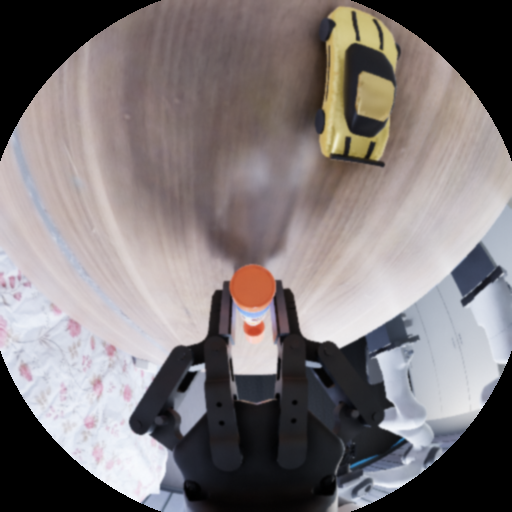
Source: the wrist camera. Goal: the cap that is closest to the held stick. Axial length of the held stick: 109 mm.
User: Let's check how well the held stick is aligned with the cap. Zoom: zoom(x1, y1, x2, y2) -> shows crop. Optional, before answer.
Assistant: zoom(180, 250, 290, 360)
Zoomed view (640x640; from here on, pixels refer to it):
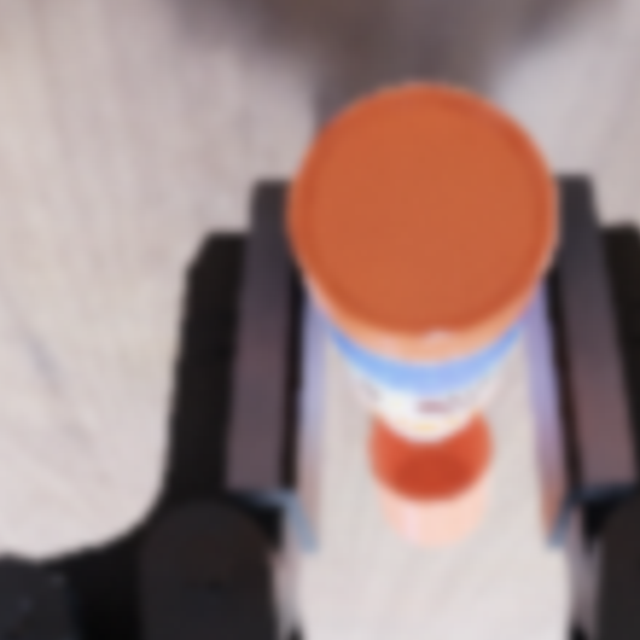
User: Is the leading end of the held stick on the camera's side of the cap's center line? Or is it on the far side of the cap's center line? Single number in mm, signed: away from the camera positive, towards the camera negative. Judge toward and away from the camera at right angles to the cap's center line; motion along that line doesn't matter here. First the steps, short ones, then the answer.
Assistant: Leading end at x=425, y=384, cap at x=430, y=445
Gap along the axis ≈ 23.5 mm
Pushed straight in, it lands at x=428, y=427
Its miss has a component of 18.0 px away from the camera
Scale that way ≈ 4.6 px/mm
Offset = 18.0 / 4.6 = 3.9 mm
Answer: 3.9
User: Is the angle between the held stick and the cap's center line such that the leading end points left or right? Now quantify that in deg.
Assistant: 0°
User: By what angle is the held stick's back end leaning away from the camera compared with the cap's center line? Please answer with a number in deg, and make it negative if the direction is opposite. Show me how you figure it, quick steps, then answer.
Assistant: If it were straight, the held stick would be seen about 22° from end-on
It's seen about 8° from end-on
Its back end leans 22 - 8 = 14° towards the camera, so its leading end points away from the camera
Answer: -14
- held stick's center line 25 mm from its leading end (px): x=425, y=362
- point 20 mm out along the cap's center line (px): x=427, y=410
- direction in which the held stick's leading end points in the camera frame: [-0.01, 0.45, 0.90]
